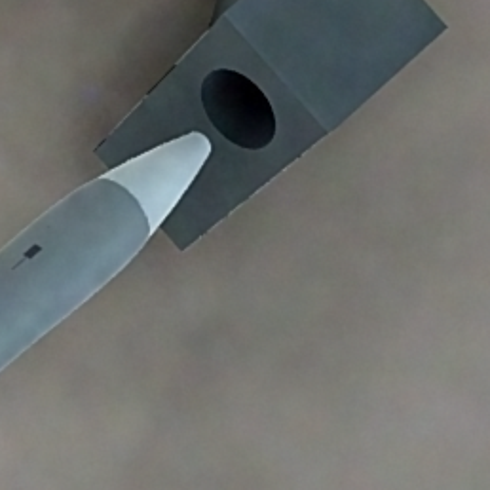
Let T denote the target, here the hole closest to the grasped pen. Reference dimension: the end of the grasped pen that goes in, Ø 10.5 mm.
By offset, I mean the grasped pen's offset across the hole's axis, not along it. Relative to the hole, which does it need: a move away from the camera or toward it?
toward

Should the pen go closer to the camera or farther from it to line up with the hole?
Closer
